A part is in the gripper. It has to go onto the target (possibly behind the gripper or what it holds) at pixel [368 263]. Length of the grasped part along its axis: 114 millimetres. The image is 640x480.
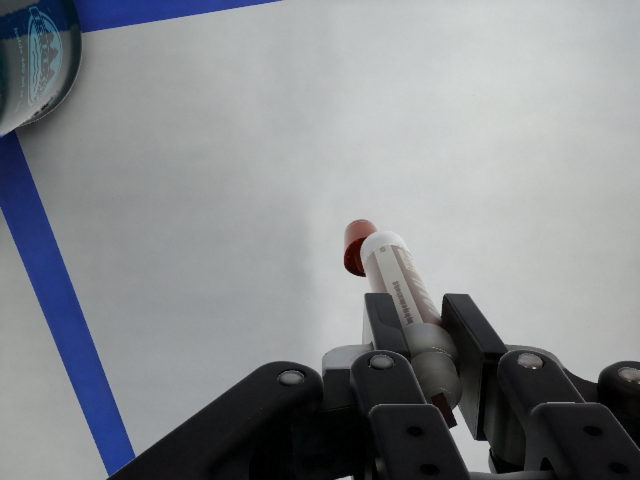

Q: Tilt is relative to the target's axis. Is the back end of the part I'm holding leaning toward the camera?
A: Yes.
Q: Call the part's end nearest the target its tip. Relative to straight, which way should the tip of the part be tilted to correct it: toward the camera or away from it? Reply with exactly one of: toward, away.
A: toward
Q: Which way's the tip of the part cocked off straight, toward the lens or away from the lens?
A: Away
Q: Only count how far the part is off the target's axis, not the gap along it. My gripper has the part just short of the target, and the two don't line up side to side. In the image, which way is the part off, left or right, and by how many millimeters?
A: Right, 7.0 mm
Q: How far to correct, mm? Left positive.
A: 7.0 mm
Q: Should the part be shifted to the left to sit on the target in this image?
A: Yes
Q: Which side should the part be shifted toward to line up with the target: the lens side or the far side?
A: the far side
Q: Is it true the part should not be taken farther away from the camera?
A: No
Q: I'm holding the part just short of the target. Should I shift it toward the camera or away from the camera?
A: I should shift it away from the camera.
